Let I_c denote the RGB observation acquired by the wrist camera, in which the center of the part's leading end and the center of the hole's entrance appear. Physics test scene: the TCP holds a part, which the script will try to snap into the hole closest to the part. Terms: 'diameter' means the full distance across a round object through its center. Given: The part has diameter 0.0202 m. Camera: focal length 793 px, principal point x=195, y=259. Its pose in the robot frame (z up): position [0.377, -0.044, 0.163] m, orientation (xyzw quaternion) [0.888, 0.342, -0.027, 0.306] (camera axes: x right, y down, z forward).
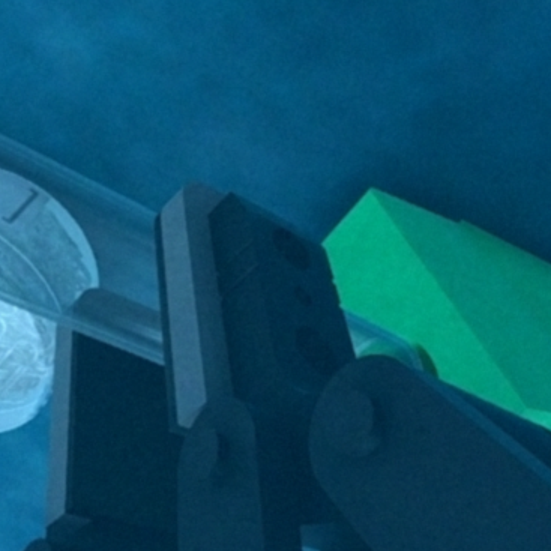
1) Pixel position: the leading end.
x=378, y=389
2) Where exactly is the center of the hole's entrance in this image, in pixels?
x=389, y=393
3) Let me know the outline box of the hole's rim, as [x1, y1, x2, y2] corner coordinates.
[343, 334, 440, 454]
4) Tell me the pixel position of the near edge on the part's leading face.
x=422, y=396
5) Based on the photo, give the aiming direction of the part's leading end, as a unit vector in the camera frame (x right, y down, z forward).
[0.79, 0.39, 0.48]
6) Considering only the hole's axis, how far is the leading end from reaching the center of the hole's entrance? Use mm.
2.1 mm
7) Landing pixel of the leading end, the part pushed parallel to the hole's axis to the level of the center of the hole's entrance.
x=385, y=390
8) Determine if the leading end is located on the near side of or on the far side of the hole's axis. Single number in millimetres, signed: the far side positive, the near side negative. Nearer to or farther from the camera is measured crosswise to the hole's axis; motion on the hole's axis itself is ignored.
0.8
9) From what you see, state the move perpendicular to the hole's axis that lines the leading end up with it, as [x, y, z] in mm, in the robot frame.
[0.4, 0.4, 0.6]
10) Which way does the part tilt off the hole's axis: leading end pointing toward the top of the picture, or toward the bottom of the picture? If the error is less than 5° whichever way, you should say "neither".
down
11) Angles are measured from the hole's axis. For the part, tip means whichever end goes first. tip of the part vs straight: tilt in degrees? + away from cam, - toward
-6°
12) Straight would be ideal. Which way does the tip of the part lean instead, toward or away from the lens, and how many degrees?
Toward the lens, 6°
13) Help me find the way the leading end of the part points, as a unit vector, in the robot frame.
[0.92, -0.03, -0.39]
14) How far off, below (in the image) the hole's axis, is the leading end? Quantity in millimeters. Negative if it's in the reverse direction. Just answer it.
-0.4
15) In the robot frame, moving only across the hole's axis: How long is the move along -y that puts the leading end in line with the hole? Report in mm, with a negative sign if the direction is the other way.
-0.4
